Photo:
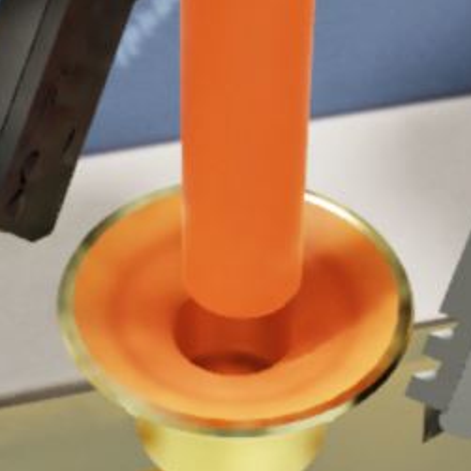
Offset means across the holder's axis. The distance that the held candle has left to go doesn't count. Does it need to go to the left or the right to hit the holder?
left
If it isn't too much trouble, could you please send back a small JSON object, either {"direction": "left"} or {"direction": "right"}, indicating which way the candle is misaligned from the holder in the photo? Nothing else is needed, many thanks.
{"direction": "right"}
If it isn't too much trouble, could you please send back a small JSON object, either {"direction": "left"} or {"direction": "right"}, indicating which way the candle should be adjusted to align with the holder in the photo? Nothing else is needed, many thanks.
{"direction": "left"}
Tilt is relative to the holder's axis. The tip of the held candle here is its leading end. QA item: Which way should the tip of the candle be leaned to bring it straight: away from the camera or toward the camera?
The tip should be leaned 5° away from the camera.
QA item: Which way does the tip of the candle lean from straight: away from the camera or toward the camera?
The tip leans 5° toward the camera.
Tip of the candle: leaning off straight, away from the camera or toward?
Toward
